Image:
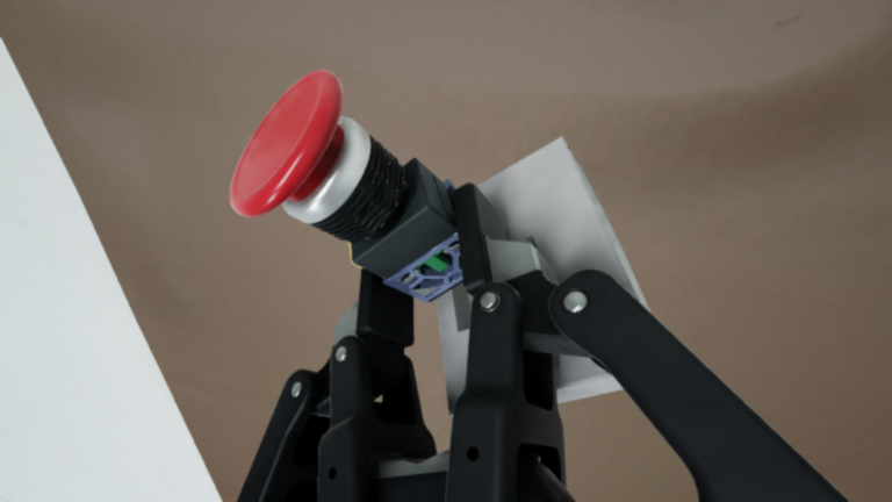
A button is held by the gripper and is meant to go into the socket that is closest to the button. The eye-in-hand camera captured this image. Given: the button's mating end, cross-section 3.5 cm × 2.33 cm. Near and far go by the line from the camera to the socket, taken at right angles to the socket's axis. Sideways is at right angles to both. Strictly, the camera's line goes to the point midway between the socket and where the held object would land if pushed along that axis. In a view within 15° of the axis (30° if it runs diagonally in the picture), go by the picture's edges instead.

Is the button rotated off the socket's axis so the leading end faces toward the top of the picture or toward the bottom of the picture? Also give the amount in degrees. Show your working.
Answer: Leading end at (458, 259)
50 mm back along its center line: (361, 193)
If it were straight, that would be at (361, 194)
The difference has a component of 1.0 px toward the top of the picture
At about 3.46 px/mm, that's 1.0 / 3.46 = 0.3 mm
Its back end leans asin(0.3 / 50) = 0° that way
So: 0 degrees

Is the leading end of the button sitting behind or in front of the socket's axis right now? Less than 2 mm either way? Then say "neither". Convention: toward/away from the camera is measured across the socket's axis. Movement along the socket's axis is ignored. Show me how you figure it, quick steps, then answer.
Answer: Leading end at (458, 259), socket at (494, 284)
Gap along the axis ≈ 1.4 mm
Pushed straight in, it lands at (460, 260)
Its miss has a component of 41.9 px away from the viewer
Scale that way ≈ 2.1 px/mm
Offset = 41.9 / 2.1 = 20.0 mm
So: Behind

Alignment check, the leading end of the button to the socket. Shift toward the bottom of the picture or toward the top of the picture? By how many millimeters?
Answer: 0.3 mm down

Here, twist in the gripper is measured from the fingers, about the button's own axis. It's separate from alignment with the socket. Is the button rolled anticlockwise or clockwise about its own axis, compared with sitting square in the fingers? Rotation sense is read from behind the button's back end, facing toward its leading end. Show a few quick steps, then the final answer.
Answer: Across its leading end, its midline runs from (424, 280) to (495, 235)
Square in the fingers, that would run from (423, 274) to (497, 241)
So it's rolled about 9° anticlockwise
So: Anticlockwise

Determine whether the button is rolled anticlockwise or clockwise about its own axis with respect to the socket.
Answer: Anticlockwise

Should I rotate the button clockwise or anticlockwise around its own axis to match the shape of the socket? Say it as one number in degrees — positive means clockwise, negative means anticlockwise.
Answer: +8

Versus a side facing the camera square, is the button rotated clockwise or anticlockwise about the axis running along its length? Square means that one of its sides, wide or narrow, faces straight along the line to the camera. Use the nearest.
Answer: Clockwise

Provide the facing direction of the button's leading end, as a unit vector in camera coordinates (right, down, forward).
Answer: [0.59, 0.39, 0.71]

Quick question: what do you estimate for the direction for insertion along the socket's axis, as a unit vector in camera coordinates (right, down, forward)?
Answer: [0.59, 0.39, 0.71]

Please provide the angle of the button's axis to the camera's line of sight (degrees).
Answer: 43

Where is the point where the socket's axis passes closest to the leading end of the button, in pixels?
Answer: (493, 282)
